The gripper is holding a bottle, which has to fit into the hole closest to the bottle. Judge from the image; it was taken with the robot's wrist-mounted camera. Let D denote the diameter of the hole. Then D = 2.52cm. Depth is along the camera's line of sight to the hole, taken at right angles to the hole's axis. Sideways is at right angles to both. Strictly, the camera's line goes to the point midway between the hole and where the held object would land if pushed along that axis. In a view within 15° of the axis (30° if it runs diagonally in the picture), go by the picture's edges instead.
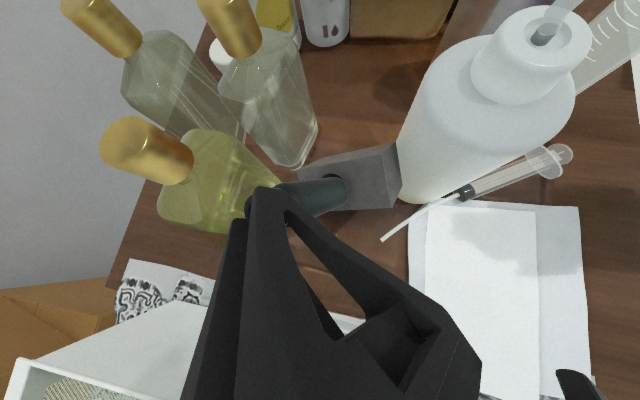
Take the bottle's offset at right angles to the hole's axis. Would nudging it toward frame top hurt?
No
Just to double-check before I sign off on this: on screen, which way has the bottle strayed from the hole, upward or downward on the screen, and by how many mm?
Downward, 3 mm
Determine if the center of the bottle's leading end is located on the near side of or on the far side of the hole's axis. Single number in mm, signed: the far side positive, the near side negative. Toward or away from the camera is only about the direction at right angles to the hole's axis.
-2
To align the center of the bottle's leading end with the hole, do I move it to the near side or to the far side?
Far side
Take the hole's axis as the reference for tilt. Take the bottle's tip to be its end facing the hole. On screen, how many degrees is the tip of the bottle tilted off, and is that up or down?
11°, down
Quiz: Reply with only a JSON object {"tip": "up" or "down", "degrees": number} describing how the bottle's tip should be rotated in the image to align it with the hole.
{"tip": "up", "degrees": 11}
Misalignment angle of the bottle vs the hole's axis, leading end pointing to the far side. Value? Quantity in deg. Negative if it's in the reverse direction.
9
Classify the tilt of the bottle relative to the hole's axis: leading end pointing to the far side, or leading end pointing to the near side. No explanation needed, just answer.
Far side
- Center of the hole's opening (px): (332, 188)
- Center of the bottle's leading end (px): (335, 192)
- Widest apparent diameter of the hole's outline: 32 px
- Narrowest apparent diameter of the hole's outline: 27 px
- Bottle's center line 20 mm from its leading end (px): (322, 195)
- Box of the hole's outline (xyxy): [318, 173, 346, 203]
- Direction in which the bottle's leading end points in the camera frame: [0.49, -0.14, 0.86]
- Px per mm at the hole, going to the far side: 1.1
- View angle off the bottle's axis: 26°
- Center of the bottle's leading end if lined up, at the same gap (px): (330, 190)
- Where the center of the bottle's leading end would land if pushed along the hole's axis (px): (336, 191)
